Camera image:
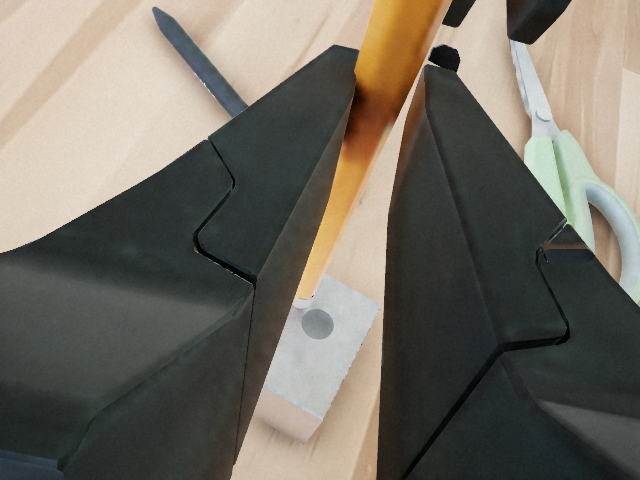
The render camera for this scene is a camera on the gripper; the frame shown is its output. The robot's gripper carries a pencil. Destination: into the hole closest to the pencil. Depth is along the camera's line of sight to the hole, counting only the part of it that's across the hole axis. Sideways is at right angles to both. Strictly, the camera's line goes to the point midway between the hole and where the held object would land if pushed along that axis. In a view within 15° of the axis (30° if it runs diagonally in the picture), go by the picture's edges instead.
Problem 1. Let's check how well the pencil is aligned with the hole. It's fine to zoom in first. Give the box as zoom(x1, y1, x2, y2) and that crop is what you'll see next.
zoom(210, 210, 350, 350)
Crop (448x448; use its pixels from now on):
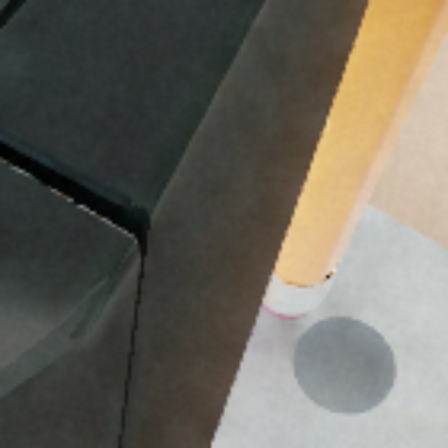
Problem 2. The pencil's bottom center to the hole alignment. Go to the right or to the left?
right
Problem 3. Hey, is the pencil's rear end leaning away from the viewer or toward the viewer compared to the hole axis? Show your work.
If it were straight, the pencil would be seen about 28° from end-on
It's seen about 13° from end-on
Its rear end leans 28 - 13 = 15° toward the viewer, so its bottom points away from the viewer
=> toward
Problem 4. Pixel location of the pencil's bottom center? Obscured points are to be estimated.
[286, 290]
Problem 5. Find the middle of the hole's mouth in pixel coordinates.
[344, 365]
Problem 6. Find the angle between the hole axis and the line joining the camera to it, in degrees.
27 degrees
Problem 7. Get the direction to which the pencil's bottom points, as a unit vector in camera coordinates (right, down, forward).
[-0.11, 0.31, 0.94]
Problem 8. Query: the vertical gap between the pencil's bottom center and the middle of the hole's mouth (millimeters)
3.3 mm
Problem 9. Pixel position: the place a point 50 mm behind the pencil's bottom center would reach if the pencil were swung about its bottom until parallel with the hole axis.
[395, 21]
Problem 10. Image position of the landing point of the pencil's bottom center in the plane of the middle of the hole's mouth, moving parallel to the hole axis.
[281, 303]
